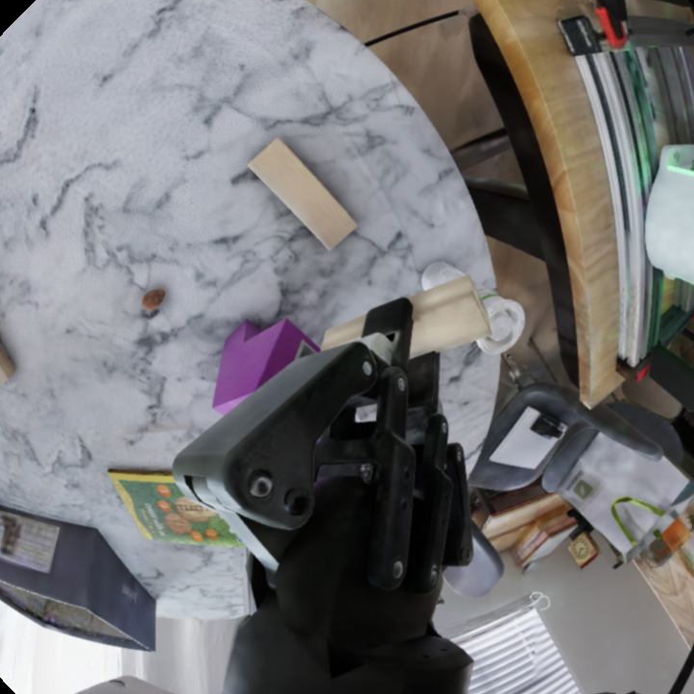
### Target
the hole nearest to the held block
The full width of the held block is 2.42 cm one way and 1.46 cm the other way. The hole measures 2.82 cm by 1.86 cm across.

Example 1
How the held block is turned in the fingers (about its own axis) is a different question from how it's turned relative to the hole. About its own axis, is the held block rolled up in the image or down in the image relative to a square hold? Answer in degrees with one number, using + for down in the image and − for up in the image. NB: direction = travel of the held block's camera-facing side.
-1
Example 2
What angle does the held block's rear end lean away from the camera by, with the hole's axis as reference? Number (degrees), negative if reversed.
4
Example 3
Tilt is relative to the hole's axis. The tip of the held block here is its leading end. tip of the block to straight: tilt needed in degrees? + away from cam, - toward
+4°
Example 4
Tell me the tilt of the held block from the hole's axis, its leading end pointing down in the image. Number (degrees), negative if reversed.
-1
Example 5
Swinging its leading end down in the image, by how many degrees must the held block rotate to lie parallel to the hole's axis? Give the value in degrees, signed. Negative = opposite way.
1
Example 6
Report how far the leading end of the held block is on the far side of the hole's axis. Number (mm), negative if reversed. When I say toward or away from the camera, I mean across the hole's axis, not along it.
-2.5
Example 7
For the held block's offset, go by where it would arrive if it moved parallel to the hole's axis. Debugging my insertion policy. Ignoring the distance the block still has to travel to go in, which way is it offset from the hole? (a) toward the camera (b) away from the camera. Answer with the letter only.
a
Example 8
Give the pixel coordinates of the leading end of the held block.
(337, 355)
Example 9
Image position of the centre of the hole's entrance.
(317, 372)
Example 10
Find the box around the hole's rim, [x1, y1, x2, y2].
[294, 344, 337, 399]
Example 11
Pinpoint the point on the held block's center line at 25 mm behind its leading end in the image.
(379, 340)
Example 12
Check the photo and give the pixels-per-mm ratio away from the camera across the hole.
1.2
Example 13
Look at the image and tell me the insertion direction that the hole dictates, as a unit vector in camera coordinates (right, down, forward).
[-0.78, 0.29, 0.55]
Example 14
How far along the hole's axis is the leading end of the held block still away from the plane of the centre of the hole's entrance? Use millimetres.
18.8 mm
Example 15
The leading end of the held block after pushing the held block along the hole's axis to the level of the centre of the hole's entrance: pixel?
(311, 365)
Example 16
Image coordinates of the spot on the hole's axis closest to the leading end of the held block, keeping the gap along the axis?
(343, 362)
